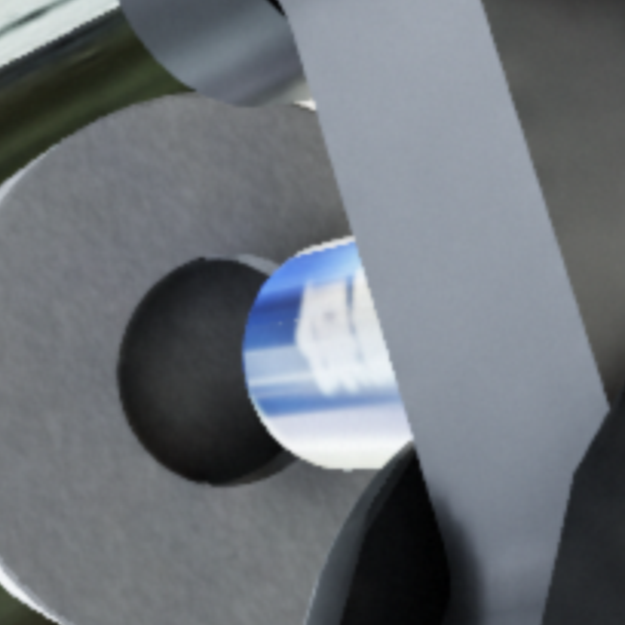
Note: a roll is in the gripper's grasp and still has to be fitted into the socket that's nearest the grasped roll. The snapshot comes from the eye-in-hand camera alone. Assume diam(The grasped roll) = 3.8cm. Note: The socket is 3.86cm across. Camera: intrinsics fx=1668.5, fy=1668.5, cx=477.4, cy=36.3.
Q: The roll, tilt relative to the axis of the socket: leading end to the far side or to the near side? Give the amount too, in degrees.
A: Near side, 7.1°
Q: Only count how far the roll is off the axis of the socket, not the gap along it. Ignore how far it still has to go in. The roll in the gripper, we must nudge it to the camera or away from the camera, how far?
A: To the camera, 18.0 mm.
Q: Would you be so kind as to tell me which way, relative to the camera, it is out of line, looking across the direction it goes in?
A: Away from the camera
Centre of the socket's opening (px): [231, 368]
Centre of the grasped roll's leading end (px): [341, 354]
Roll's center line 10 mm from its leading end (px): [368, 350]
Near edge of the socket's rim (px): [117, 375]
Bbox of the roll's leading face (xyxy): [239, 244, 435, 468]
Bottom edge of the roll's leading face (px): [348, 468]
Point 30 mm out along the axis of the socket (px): [288, 364]
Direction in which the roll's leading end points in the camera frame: [-0.53, 0.22, 0.82]
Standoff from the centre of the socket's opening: 5.0 mm
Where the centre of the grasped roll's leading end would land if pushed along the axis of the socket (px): [331, 355]
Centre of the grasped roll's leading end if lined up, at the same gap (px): [239, 367]
